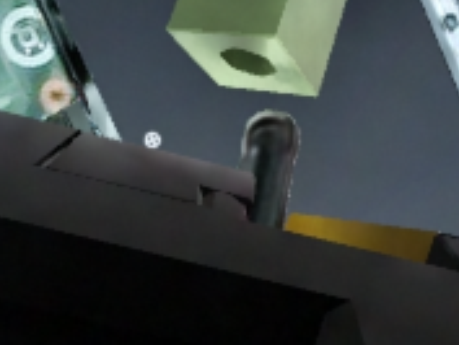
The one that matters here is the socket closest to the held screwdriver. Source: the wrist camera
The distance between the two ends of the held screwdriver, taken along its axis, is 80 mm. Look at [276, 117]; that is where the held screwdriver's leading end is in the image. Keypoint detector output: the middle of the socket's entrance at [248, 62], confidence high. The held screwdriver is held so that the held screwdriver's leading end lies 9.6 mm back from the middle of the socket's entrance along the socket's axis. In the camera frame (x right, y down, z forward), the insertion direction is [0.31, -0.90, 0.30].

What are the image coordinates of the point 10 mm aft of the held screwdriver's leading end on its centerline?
[265, 167]
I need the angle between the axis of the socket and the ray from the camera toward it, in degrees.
67
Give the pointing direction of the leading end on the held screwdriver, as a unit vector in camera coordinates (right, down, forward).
[0.21, -0.89, 0.40]
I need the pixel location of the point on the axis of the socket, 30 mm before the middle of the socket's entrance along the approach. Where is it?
[197, 210]
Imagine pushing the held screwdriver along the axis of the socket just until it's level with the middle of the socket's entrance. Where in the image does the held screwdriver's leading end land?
[290, 71]
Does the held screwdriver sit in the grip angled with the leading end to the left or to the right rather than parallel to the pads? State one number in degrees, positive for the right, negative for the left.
0
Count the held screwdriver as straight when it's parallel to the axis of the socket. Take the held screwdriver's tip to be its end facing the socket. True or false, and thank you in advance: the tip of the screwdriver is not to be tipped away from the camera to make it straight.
True
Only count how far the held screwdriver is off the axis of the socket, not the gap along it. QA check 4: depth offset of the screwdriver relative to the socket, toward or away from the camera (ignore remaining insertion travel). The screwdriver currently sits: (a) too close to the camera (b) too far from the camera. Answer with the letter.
a
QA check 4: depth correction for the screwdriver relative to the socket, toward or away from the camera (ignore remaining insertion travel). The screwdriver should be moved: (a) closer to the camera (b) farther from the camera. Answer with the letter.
b
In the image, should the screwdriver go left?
Yes
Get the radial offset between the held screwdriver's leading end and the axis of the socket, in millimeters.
8.5
